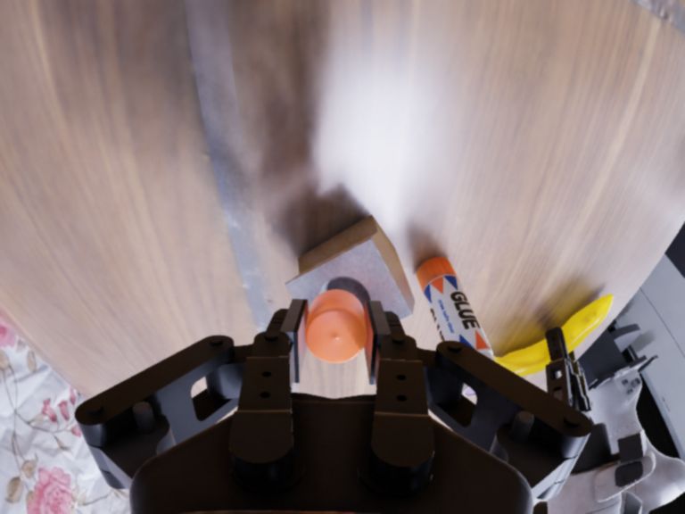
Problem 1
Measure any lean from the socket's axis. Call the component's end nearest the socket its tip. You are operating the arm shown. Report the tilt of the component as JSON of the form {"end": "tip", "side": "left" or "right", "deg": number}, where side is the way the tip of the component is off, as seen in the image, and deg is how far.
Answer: {"end": "tip", "side": "left", "deg": 15}
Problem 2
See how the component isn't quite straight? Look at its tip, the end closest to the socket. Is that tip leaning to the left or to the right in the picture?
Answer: Left
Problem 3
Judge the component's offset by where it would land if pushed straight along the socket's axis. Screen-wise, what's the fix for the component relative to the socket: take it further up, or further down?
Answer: Take it further up on the screen.
